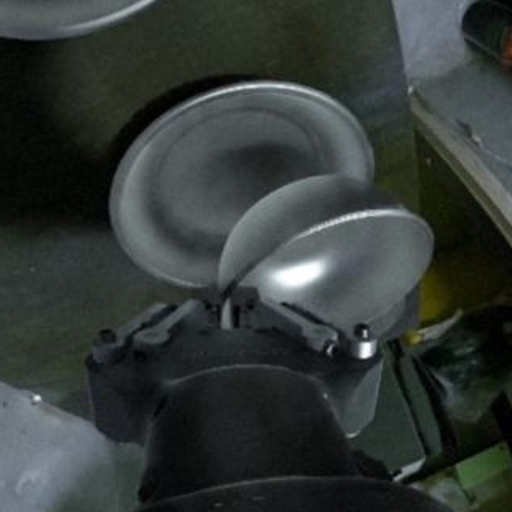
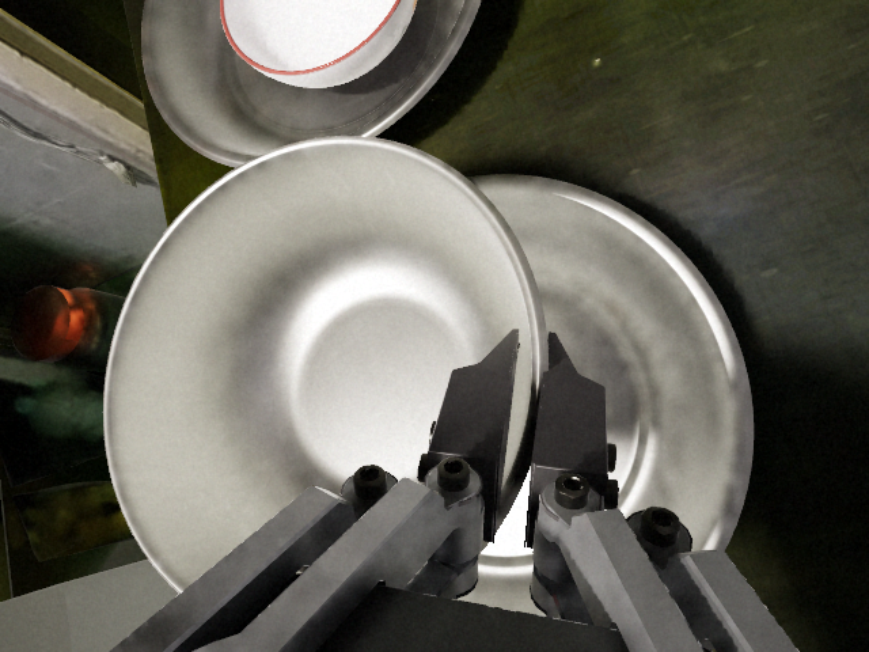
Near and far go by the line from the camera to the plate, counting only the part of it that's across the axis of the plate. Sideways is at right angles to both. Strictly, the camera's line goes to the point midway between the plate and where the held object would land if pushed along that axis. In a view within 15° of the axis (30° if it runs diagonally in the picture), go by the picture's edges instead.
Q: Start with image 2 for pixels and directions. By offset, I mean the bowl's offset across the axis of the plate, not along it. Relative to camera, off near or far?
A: Far

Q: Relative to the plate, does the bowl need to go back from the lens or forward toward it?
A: Forward toward the lens, 28.5 mm.

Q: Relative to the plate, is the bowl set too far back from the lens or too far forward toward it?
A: Too far back from the lens, 28.5 mm.

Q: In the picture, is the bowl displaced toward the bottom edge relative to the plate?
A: No

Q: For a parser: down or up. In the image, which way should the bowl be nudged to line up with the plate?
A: down

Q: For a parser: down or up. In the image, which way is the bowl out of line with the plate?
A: up

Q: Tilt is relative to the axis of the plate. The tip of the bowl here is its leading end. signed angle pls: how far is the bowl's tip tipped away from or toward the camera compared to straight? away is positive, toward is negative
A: -2.0°

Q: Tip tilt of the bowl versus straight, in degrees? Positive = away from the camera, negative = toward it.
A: -2.0°

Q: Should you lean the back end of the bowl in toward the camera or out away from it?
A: toward

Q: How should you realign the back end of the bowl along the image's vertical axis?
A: Tilt it down
